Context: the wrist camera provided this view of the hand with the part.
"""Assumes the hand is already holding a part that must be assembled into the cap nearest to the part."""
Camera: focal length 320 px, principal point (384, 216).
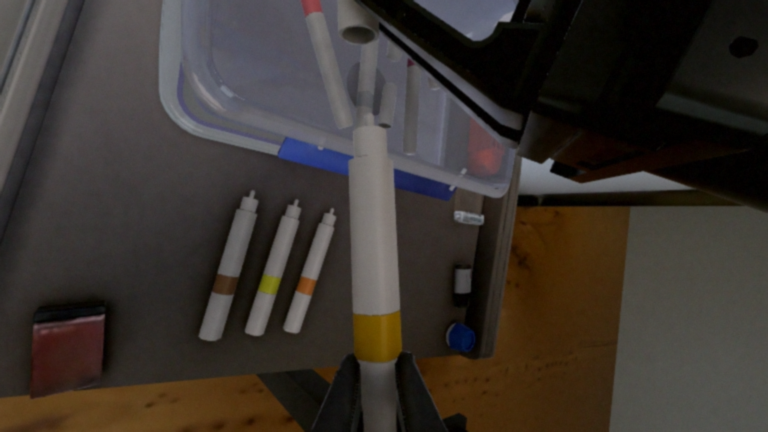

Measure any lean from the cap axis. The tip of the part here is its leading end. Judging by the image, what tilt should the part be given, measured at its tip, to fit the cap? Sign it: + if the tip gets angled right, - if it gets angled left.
2°
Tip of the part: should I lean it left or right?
Right.
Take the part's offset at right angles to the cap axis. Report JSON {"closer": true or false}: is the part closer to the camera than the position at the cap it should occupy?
{"closer": true}
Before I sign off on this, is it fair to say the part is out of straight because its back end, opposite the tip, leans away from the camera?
No
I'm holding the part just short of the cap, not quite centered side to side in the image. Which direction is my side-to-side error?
Rightward.
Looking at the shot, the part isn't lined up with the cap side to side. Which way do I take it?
Left
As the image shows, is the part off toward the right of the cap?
Yes
